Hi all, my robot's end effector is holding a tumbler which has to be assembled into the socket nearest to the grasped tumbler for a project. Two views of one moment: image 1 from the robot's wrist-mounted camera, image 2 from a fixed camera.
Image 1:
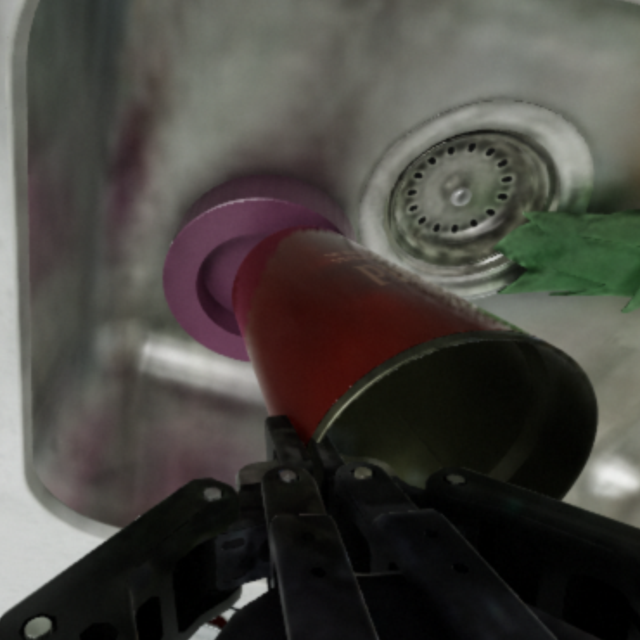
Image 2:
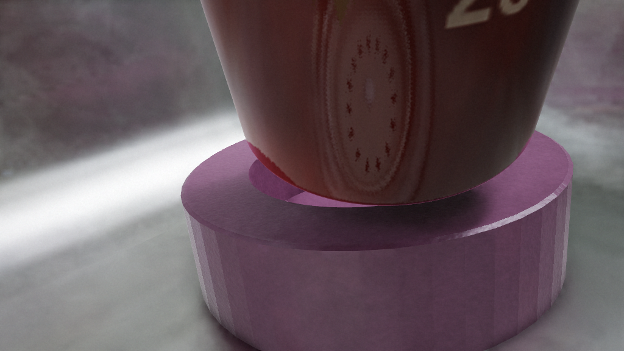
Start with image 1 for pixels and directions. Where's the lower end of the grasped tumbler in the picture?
(296, 289)

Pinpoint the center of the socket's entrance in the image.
(258, 290)

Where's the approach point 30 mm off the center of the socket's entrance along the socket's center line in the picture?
(254, 322)

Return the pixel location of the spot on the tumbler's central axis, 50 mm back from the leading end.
(331, 331)

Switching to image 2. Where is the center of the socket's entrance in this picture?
(366, 157)

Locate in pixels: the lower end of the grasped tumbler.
(383, 109)

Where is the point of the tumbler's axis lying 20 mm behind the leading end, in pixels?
(383, 34)

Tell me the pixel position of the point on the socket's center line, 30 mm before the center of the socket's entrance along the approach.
(358, 59)

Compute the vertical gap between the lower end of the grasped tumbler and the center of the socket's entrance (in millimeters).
21.0 mm

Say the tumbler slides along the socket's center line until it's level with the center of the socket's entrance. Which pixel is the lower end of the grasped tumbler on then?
(388, 187)

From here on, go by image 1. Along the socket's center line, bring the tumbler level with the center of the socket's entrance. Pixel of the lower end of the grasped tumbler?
(296, 267)

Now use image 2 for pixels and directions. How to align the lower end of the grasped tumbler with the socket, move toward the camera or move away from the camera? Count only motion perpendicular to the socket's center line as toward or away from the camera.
away

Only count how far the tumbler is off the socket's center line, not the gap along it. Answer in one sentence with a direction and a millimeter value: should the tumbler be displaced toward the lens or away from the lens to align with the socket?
It should be displaced 25.7 mm away from the lens.

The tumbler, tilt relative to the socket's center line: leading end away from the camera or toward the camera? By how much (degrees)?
away, 22°

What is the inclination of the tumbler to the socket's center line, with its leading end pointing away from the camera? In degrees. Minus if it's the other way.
22

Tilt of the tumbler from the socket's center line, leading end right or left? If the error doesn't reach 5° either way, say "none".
none

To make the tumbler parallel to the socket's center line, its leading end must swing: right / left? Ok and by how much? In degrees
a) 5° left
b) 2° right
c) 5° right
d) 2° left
b

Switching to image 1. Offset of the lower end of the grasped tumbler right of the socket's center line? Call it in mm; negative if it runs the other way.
20.2

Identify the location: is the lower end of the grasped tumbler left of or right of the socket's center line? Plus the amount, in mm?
right, 20.2 mm

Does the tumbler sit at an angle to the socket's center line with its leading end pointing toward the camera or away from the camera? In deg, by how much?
away, 13°

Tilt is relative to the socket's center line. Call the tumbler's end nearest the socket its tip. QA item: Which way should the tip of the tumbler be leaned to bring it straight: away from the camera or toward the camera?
The tip should be leaned 13° toward the camera.
